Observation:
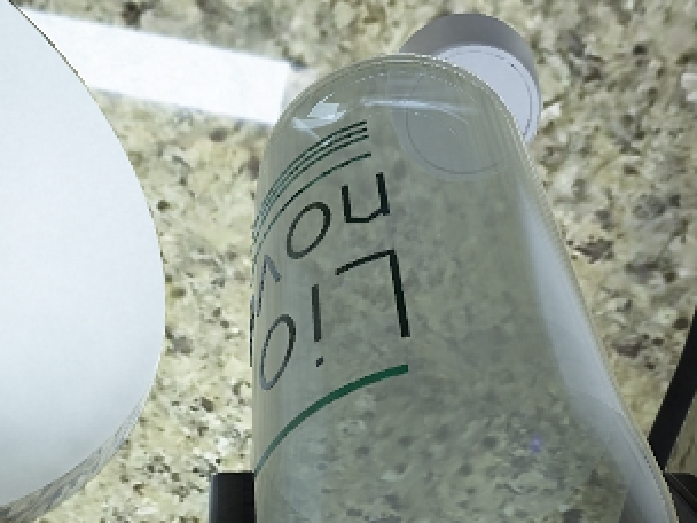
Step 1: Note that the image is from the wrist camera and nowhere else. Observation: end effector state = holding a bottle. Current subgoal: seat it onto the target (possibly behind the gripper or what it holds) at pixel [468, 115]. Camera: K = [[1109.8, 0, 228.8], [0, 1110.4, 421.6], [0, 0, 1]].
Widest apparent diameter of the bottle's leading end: 263 px
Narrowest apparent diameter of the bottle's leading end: 223 px
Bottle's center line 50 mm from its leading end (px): [414, 320]
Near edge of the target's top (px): [454, 45]
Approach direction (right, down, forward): [0.07, -0.55, 0.83]
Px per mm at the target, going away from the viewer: 4.2
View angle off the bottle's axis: 32°
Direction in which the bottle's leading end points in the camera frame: [0.01, -0.69, 0.72]
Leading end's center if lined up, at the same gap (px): [485, 163]
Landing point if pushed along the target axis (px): [382, 124]
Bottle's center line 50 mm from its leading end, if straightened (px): [402, 278]

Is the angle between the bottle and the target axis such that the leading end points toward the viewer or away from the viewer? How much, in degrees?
Toward, 11°

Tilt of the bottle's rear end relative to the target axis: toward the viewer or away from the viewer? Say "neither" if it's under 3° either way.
Away

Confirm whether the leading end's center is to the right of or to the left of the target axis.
Left

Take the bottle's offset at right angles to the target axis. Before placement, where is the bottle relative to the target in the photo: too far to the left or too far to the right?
It's too far to the left.
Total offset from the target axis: 20 mm
